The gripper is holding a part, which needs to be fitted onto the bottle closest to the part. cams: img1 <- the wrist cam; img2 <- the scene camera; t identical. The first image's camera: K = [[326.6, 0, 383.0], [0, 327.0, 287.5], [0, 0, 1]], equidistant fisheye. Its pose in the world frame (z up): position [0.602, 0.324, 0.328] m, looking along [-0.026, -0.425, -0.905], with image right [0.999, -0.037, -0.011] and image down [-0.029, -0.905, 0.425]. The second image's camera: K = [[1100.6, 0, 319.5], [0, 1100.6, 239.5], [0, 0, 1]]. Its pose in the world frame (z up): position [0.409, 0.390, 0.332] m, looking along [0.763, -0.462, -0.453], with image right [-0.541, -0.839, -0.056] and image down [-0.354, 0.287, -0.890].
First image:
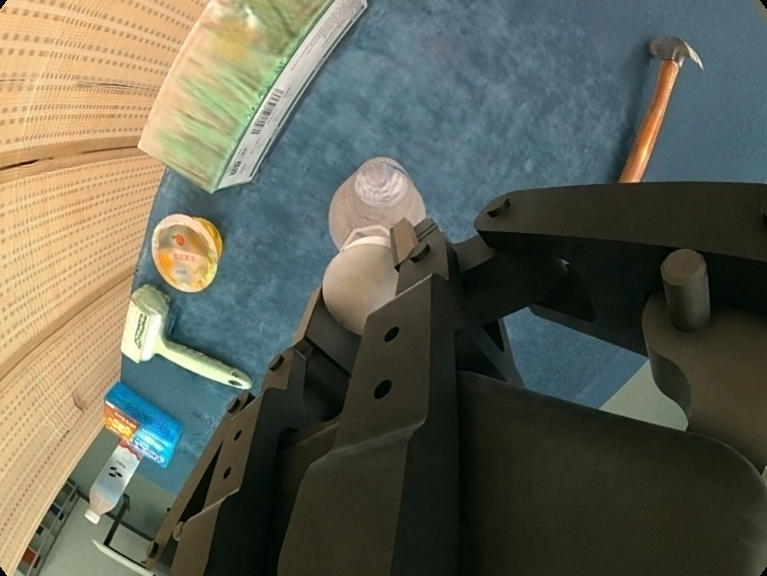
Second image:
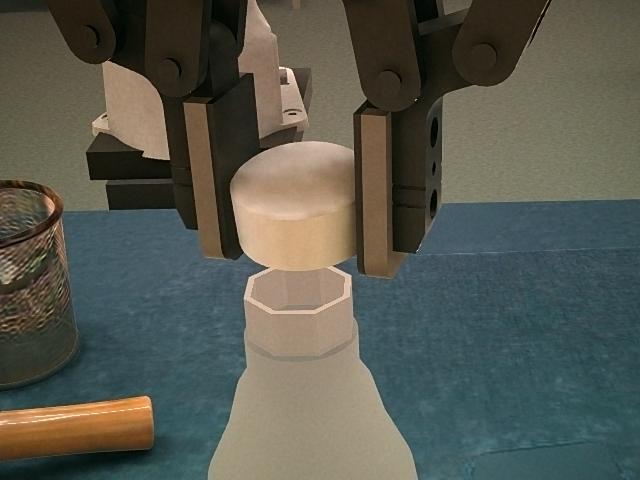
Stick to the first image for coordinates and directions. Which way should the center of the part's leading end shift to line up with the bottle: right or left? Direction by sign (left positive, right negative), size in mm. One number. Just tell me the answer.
2
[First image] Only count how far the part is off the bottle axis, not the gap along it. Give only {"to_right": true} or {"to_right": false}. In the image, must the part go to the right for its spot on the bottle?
{"to_right": false}
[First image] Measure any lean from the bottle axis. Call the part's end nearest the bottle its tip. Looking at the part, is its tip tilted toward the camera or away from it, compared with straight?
away
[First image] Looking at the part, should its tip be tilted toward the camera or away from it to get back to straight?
toward
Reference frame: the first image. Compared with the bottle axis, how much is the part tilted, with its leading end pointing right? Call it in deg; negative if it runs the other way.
7
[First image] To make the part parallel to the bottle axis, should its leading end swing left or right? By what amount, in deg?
7 deg left
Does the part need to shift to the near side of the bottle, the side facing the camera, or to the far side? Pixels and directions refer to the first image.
near
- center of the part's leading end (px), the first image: (375, 279)
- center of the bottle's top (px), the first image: (372, 256)
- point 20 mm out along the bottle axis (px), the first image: (370, 277)
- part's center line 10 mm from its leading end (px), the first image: (371, 289)
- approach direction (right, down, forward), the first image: [0.01, -0.43, 0.90]
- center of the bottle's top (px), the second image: (298, 286)
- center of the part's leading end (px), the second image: (307, 228)
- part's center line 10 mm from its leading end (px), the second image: (302, 191)
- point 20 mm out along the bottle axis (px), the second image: (292, 205)
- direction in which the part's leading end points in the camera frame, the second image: [0.11, 0.81, 0.58]
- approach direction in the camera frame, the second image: [0.06, 0.89, 0.45]
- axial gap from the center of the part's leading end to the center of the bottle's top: 13 mm
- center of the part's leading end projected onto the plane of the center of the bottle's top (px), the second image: (310, 278)
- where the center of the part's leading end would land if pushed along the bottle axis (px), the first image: (376, 266)
